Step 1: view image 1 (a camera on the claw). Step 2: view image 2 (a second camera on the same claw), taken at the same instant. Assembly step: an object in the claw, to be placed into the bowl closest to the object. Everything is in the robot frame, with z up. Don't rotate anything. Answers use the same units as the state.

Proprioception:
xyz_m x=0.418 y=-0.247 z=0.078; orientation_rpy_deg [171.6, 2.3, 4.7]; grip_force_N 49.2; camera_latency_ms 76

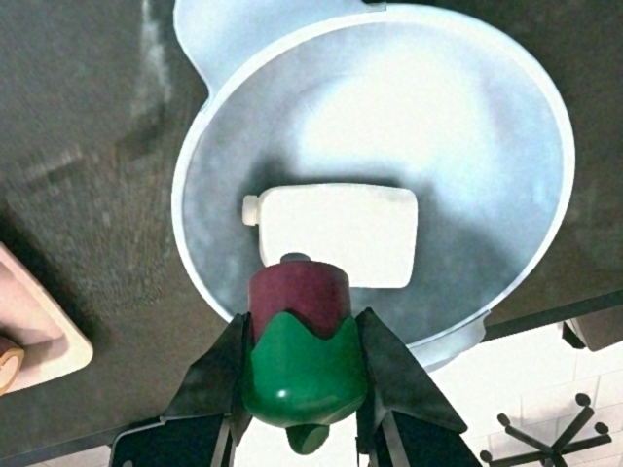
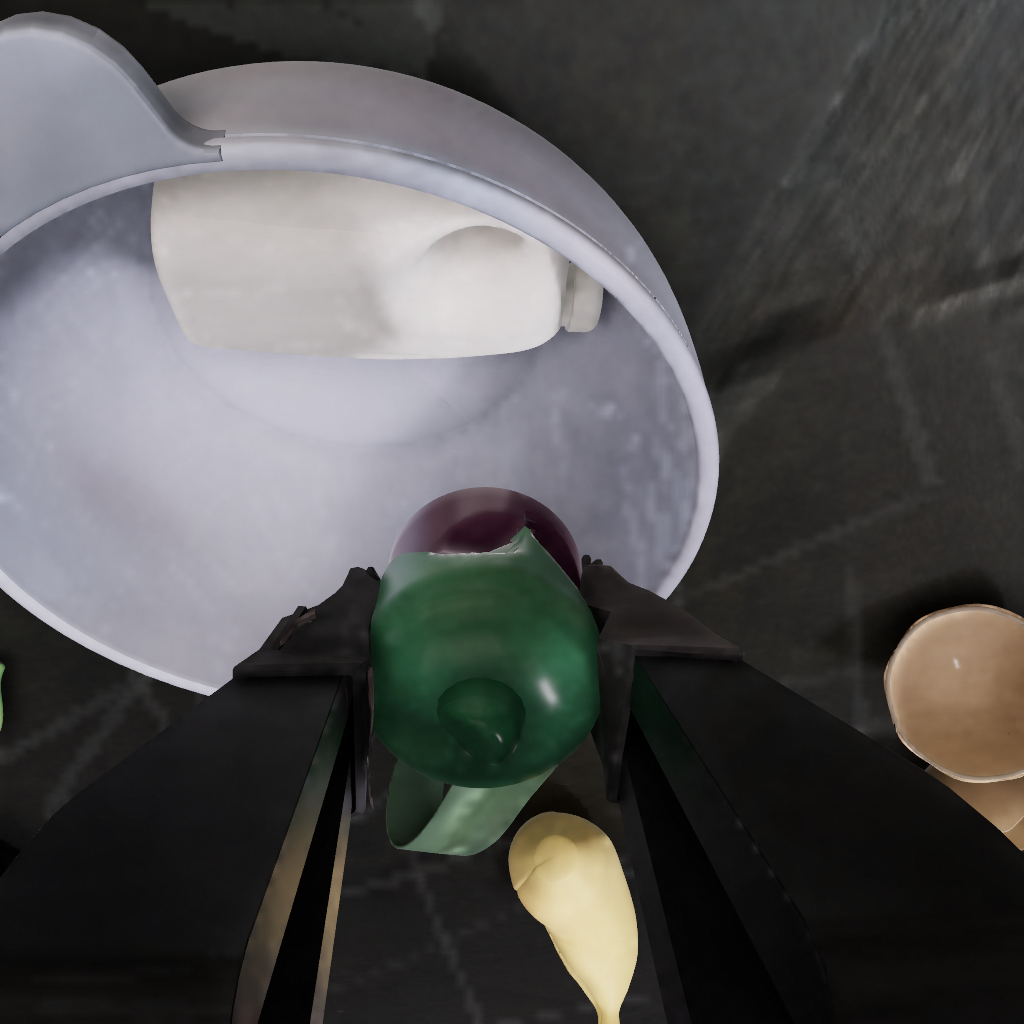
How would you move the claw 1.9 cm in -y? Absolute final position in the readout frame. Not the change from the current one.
x=0.418 y=-0.266 z=0.078
